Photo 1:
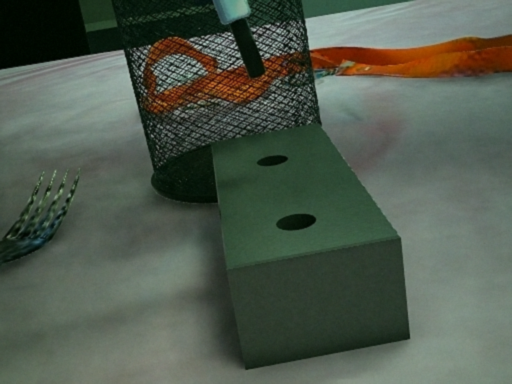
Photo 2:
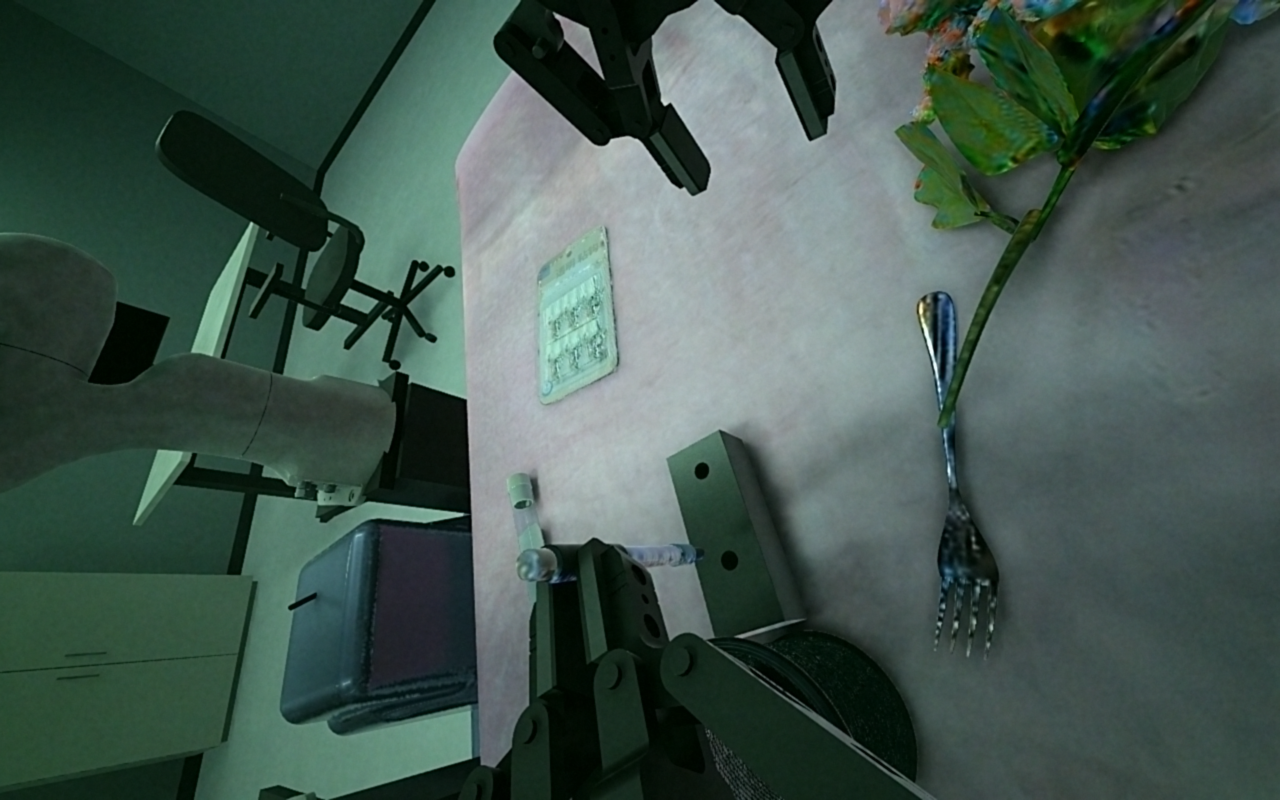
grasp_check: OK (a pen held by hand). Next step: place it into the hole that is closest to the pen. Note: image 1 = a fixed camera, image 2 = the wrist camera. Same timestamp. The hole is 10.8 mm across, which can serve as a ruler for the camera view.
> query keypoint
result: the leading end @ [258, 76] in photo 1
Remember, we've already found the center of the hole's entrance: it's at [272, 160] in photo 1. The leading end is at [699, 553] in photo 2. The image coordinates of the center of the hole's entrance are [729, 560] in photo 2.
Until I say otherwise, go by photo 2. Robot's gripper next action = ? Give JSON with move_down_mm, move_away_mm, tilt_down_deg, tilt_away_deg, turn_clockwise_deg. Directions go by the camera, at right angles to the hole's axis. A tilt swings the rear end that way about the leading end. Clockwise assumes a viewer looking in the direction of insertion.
{"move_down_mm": 2.4, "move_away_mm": -0.6, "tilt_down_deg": -3, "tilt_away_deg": 14, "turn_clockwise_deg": 0}
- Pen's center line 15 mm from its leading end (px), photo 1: [241, 32]
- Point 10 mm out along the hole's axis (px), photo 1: [268, 132]
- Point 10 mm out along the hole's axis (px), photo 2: [720, 559]
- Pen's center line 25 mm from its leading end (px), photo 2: [682, 554]
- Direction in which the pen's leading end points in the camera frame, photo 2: [0.44, 0.25, 0.86]
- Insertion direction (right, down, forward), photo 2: [0.63, 0.28, 0.72]
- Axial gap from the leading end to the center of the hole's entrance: 30 mm
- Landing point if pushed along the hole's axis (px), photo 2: [728, 555]
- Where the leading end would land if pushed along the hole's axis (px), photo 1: [272, 162]
